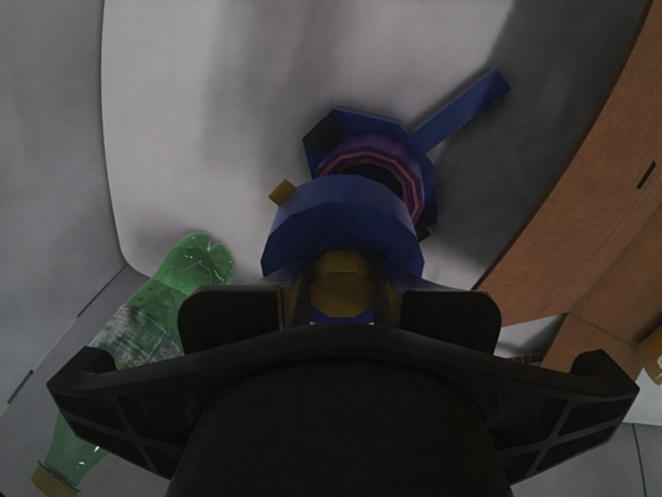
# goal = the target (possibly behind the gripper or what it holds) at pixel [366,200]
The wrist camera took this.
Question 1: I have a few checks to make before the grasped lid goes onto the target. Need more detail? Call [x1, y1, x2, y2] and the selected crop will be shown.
[230, 40, 480, 290]
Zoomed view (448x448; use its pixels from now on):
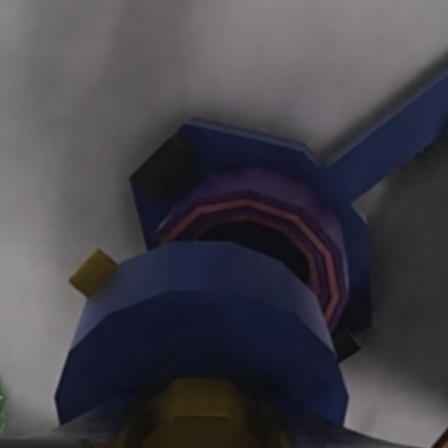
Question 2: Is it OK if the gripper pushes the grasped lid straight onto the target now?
Not yet. Tilt the grasped lid's rear end 11° to the left and 3° further from the camera, pivoting on its leading end. Shift the grasped lid 5 mm to the right and 11 mm nearer to the camera. Then push it straight on.
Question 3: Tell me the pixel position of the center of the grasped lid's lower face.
(202, 358)
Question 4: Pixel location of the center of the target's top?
(244, 288)
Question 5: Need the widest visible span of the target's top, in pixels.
204 px
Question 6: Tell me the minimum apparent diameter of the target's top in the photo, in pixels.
178 px
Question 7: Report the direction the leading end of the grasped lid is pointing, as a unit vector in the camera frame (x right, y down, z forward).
[0.03, -0.59, 0.81]
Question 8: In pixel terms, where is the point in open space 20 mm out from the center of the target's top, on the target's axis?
(233, 321)
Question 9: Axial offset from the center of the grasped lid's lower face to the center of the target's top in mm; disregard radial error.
26 mm
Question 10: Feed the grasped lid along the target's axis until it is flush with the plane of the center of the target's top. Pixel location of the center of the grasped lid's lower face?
(218, 311)
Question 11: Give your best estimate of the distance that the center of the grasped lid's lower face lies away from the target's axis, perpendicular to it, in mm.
12 mm
